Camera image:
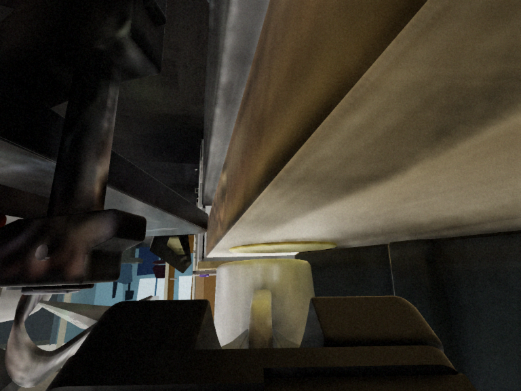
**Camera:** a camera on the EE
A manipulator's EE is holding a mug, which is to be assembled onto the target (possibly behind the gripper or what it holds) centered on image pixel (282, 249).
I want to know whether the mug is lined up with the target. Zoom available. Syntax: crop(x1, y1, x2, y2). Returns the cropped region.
crop(160, 131, 420, 391)
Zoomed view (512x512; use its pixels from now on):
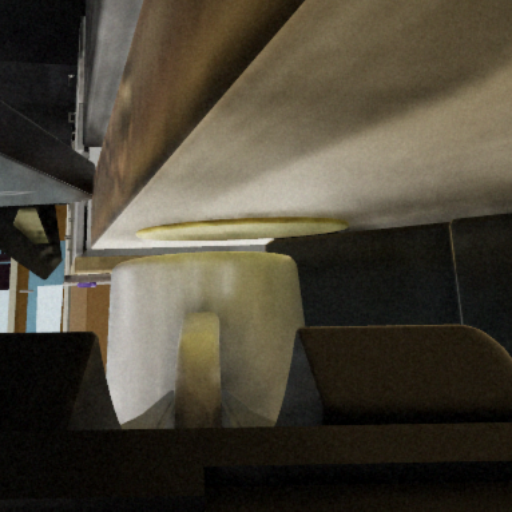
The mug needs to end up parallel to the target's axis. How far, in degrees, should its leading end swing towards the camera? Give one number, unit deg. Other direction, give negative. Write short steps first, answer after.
If it were straight, the mug would be seen about 89° from end-on
It's seen about 84° from end-on
Its rear end leans 89 - 84 = 5° closer to the camera, so its leading end points farther from the camera
Answer: 5
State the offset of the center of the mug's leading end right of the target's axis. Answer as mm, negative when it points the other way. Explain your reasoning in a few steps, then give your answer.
Leading end at (203, 261), target at (240, 233)
Gap along the axis ≈ 8.3 mm
Pushed straight on, it lands at (202, 240)
Its miss has a component of 38.0 px left
Scale that way ≈ 2.63 px/mm
Offset = 38.0 / 2.63 = 14.4 mm
Answer: -14.4
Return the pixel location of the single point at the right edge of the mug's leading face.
(292, 257)
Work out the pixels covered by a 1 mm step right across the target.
2.9
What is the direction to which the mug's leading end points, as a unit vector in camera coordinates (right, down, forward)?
[-0.04, -0.93, 0.36]
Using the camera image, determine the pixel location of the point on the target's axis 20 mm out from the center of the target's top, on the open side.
(244, 293)
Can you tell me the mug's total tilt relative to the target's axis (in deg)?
4°
